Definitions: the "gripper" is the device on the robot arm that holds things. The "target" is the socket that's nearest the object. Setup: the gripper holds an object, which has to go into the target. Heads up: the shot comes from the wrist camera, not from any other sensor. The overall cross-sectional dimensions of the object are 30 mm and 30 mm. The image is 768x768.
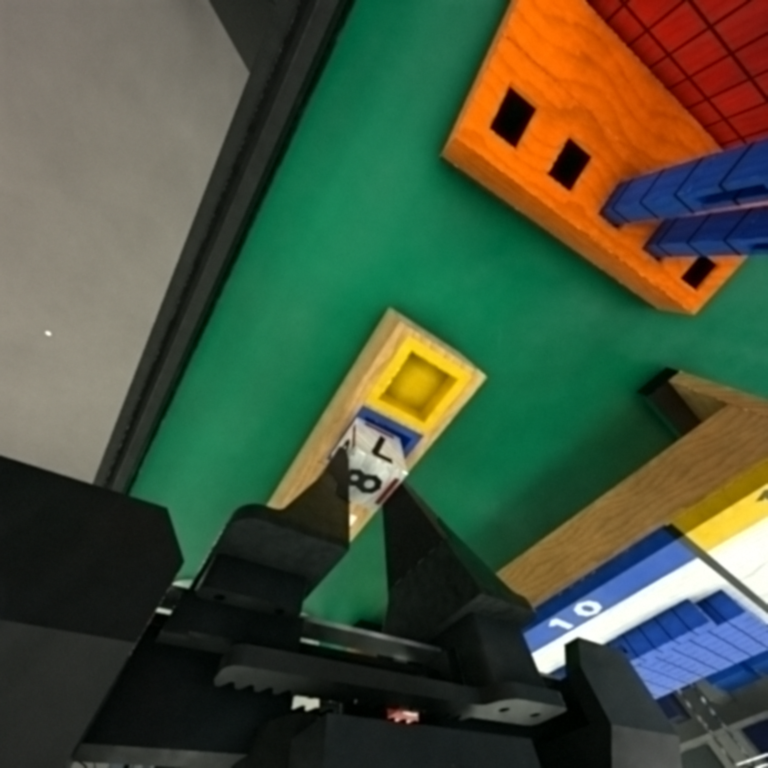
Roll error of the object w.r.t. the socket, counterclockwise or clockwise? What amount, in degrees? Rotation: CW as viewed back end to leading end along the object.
1° clockwise
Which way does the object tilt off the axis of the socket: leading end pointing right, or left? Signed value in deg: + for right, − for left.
+1
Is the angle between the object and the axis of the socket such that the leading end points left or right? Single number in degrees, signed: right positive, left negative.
+1
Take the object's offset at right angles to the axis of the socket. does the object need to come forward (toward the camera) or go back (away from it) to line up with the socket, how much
back, 3 mm
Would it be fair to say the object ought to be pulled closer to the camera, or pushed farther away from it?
pushed
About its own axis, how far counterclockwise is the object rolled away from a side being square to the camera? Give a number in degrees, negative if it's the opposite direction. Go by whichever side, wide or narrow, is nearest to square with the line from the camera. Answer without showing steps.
-33
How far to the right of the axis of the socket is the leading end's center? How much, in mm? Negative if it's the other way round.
-6
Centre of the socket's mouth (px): (375, 447)
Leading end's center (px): (365, 445)
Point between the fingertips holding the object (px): (366, 463)
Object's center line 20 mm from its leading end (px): (366, 469)
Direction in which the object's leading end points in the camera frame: [-0.08, -0.40, 0.91]
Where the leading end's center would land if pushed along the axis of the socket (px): (365, 444)
